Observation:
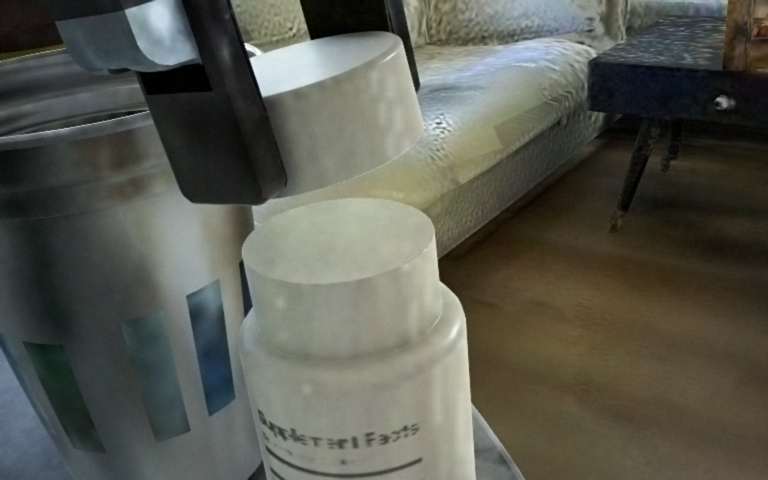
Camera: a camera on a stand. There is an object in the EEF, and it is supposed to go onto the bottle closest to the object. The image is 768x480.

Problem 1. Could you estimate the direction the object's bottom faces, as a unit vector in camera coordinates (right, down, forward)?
[0.25, 0.88, 0.41]
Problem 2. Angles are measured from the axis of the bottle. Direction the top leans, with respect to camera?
Away from the camera.
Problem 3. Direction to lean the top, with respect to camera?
Toward the camera.
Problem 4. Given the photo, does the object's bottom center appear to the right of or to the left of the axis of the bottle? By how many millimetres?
2 mm left
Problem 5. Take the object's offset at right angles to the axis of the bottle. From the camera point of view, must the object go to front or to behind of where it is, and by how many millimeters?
To front, 1 mm
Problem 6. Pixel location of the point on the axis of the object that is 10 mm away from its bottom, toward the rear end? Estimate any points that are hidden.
(300, 107)
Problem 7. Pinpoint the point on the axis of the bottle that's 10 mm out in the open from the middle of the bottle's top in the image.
(331, 193)
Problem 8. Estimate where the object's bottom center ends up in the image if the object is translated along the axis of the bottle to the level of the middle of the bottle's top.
(326, 235)
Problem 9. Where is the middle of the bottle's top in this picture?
(337, 235)
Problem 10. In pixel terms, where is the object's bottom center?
(314, 153)
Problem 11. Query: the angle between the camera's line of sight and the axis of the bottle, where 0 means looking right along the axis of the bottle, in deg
65
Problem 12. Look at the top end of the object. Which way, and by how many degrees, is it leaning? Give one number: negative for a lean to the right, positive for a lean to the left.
+9°
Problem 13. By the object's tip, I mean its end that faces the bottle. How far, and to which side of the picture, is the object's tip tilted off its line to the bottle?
9° to the right
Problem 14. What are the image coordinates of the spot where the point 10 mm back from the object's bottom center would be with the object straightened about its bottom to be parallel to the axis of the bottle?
(307, 106)
